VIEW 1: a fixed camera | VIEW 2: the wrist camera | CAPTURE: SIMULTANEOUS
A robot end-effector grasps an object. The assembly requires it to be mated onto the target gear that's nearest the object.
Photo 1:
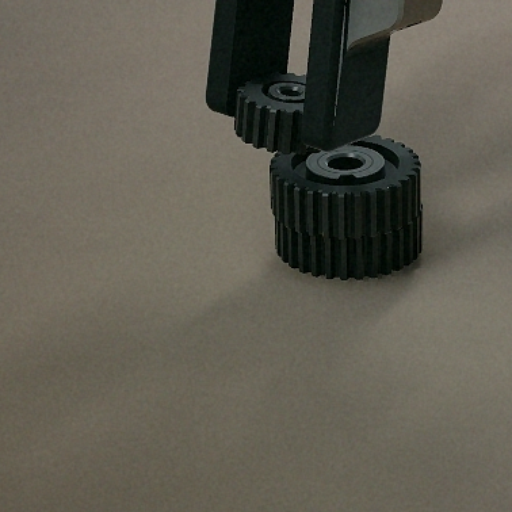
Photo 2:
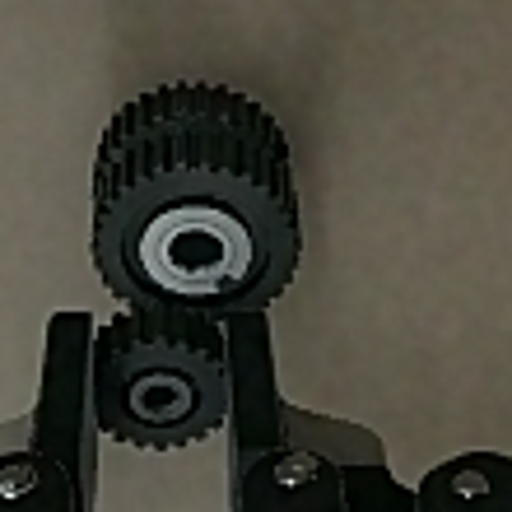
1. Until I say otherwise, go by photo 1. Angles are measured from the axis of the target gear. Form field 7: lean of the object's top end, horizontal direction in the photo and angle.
Right, 6°
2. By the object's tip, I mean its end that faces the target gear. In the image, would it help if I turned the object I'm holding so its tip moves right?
Yes
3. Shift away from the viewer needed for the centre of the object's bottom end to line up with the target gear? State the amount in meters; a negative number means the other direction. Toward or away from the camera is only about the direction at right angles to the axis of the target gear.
0.008
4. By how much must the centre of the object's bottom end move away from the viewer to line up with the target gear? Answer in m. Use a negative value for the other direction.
0.008
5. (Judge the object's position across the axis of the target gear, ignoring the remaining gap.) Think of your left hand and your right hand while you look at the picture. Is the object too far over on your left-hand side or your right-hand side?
It's too far over on the left-hand side.
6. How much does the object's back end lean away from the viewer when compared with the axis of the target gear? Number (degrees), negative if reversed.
1
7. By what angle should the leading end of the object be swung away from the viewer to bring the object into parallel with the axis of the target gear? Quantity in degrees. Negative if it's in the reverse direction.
1
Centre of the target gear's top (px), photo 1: [345, 161]
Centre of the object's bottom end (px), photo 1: [286, 133]
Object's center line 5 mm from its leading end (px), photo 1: [288, 111]
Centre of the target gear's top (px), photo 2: [195, 251]
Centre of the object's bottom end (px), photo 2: [158, 359]
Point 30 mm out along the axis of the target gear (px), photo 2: [192, 383]
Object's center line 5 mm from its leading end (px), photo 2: [159, 379]
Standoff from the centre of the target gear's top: 0.010 m
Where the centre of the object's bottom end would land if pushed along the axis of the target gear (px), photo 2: [160, 317]
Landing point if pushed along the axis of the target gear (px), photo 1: [287, 177]
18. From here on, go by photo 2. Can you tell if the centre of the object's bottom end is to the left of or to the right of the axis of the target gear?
Left
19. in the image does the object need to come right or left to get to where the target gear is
right
